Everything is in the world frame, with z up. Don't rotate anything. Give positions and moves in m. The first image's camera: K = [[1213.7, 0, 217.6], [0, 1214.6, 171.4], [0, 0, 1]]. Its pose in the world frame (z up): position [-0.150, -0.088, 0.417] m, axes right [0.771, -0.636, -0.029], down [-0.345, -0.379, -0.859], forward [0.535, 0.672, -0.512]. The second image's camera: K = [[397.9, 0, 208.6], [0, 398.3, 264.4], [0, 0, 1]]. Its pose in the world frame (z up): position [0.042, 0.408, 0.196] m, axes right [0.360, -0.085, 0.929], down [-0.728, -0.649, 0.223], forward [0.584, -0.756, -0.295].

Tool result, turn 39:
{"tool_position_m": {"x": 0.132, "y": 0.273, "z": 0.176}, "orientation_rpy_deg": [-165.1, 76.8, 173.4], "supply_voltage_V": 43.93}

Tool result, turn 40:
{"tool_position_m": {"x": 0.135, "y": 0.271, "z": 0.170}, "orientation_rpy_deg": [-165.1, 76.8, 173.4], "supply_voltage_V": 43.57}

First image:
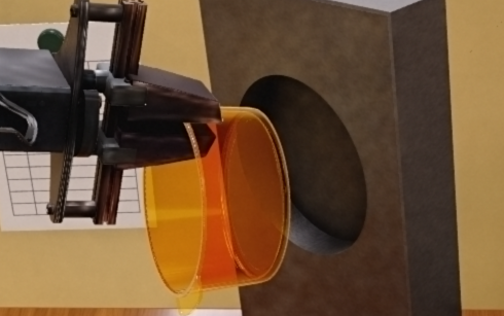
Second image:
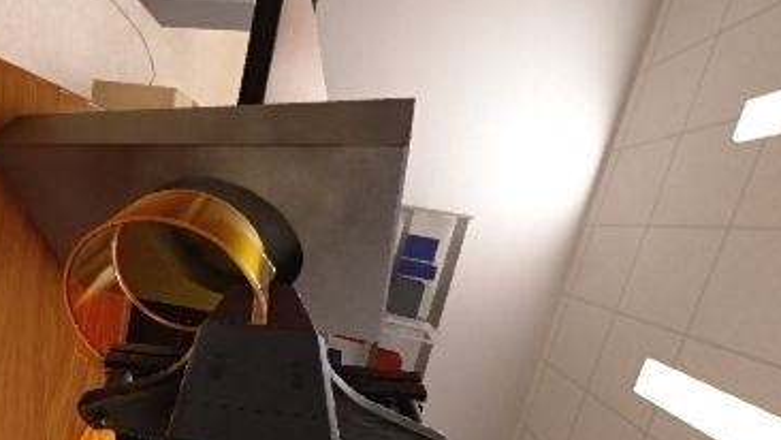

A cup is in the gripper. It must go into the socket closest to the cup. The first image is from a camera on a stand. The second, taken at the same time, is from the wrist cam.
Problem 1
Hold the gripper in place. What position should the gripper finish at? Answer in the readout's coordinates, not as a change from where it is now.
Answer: {"x": 0.135, "y": 0.271, "z": 0.170}
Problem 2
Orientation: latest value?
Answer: [-165.1, 76.8, 173.4]
